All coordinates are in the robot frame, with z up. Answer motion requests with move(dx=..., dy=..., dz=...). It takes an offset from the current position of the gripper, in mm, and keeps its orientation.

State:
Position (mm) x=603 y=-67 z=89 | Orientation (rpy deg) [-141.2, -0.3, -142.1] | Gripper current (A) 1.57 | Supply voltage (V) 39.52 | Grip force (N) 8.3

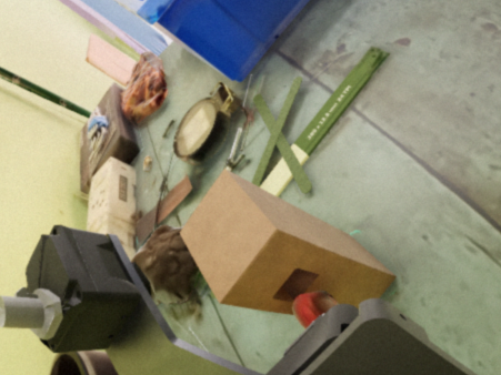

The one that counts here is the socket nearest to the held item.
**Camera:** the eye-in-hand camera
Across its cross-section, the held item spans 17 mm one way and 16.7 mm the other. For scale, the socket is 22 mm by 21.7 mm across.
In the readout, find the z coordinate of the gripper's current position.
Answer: 89
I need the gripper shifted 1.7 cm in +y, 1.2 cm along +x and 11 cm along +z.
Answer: move(dx=12, dy=17, dz=110)
